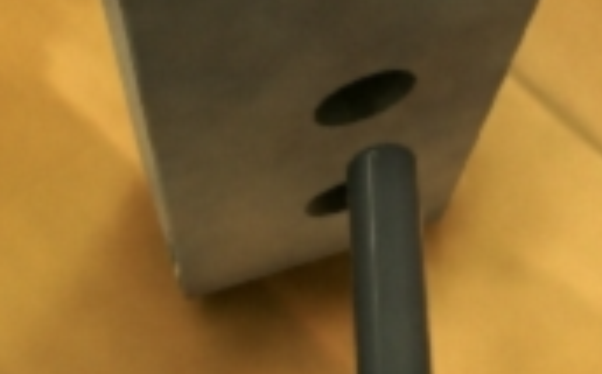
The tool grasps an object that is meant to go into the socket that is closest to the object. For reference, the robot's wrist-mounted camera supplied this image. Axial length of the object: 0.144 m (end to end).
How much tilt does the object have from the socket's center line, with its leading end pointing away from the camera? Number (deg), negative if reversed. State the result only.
+12.0
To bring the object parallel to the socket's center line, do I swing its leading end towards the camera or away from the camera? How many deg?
12.0° towards
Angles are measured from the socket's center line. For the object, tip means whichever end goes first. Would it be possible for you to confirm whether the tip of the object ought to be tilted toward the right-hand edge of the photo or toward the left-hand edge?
It ought to be tilted toward the left-hand edge.
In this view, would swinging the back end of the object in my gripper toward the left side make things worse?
Yes
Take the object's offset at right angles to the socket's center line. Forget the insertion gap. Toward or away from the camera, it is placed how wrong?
Too much toward the camera
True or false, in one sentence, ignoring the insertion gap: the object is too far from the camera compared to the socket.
False, it is not too far from the camera.
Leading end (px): (382, 156)
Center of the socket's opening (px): (364, 99)
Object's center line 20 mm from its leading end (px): (389, 273)
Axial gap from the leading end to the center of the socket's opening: 11.3 mm
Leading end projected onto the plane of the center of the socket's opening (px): (360, 91)
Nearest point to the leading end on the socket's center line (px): (386, 163)
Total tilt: 17.7°
